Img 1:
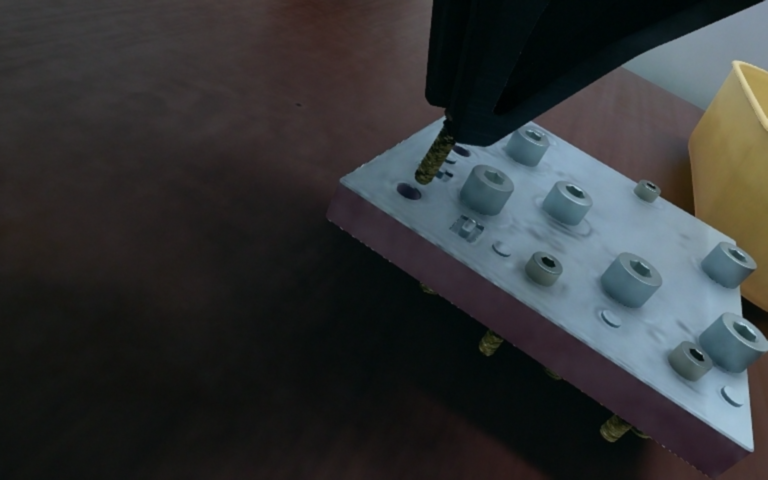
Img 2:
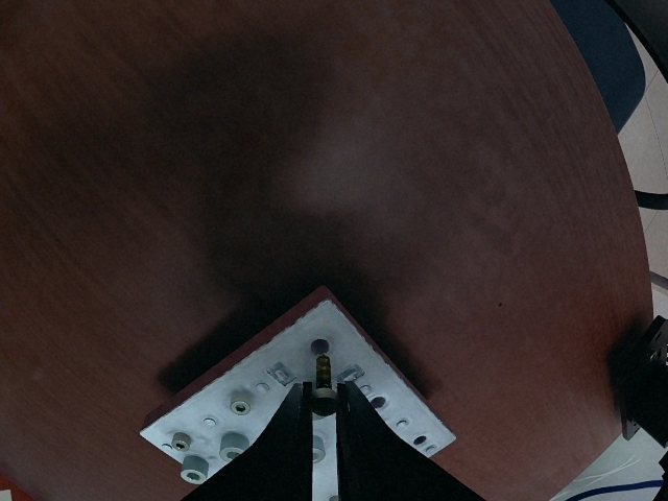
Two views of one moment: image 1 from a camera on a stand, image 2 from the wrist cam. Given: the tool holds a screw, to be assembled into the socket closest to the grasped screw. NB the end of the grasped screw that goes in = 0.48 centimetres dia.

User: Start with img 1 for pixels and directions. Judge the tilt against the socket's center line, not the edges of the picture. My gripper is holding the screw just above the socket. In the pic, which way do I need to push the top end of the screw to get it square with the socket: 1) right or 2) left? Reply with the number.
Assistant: 2
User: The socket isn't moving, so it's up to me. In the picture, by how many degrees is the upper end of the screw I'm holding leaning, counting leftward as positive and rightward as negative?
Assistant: -5°
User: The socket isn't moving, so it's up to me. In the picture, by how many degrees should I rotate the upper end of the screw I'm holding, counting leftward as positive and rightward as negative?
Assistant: 5°
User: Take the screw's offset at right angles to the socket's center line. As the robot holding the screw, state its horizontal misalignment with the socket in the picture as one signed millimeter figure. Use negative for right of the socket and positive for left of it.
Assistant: -2 mm
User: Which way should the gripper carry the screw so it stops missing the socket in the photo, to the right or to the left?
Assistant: It should carry it to the left.
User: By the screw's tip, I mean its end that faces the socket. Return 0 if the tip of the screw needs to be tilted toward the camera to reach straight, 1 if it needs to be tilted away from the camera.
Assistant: 0
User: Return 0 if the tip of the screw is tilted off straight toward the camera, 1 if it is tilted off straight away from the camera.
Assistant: 1
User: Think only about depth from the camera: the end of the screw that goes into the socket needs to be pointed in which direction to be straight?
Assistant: Toward the camera
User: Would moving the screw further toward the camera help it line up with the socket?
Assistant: Yes
